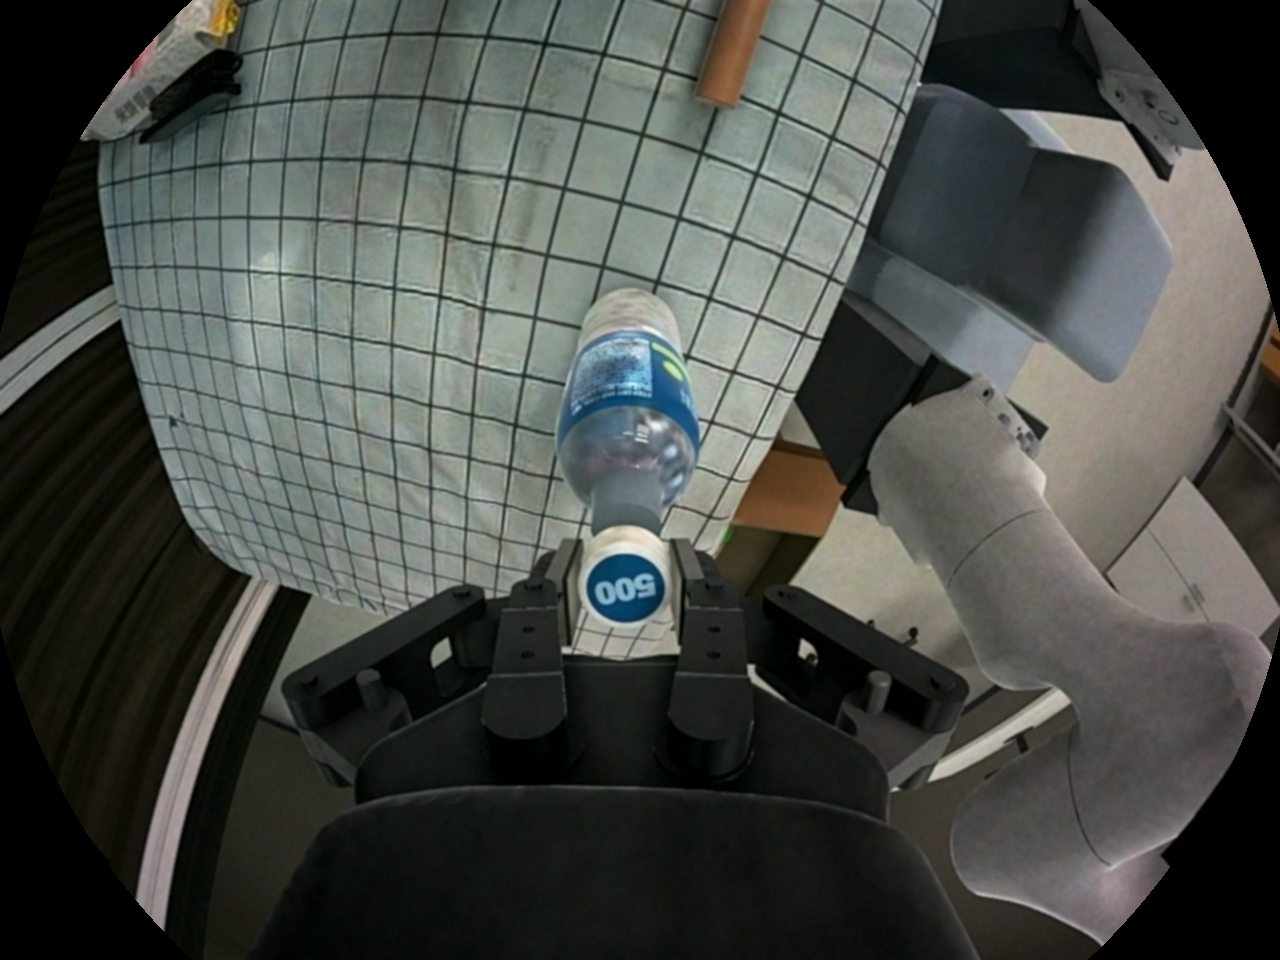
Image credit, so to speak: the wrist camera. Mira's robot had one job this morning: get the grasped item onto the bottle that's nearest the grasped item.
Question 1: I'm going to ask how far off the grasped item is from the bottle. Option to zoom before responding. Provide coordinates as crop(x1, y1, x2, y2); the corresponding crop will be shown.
crop(530, 490, 700, 660)
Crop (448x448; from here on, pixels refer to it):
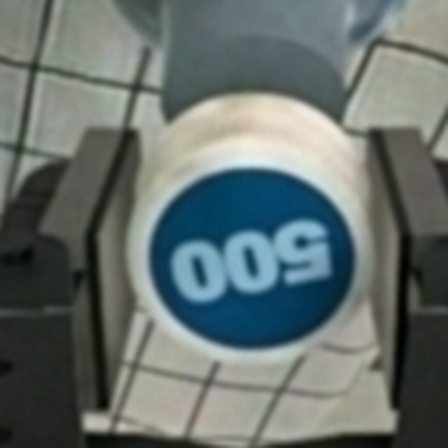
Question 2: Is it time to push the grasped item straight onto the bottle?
No. Swing the grasped item's rear end 27° further from the camera, pivoting on its leading end. Move the grasped item 9.2 mm nearer to the camera. Then guide it straight on.
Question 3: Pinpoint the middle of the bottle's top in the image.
(254, 104)
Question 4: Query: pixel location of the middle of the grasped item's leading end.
(252, 204)
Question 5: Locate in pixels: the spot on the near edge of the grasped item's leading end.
(254, 92)
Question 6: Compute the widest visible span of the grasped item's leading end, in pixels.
236 px
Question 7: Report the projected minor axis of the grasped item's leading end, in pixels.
213 px
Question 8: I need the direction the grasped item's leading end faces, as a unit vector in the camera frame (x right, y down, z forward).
[-0.02, -0.22, 0.98]
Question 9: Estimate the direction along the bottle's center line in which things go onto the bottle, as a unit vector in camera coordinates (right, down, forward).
[-0.01, -0.64, 0.77]
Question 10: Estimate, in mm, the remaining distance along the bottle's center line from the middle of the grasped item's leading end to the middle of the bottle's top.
9.6 mm
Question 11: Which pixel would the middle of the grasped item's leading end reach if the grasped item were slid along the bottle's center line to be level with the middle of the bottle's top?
(253, 150)
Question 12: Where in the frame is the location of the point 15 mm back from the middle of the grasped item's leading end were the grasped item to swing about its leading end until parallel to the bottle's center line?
(252, 297)
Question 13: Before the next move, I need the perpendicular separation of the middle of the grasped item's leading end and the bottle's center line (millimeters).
9.2 mm
